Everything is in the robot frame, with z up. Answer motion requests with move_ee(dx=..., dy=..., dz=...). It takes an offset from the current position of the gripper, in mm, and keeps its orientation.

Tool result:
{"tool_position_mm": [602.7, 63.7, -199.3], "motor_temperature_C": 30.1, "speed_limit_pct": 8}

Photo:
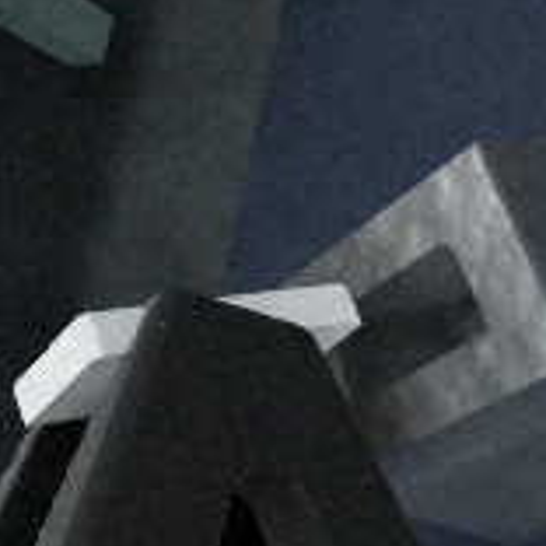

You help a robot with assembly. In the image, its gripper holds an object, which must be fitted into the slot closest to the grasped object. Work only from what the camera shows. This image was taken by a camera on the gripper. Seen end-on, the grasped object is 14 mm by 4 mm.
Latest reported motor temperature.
30.1 C
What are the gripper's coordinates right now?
[602.7, 63.7, -199.3]
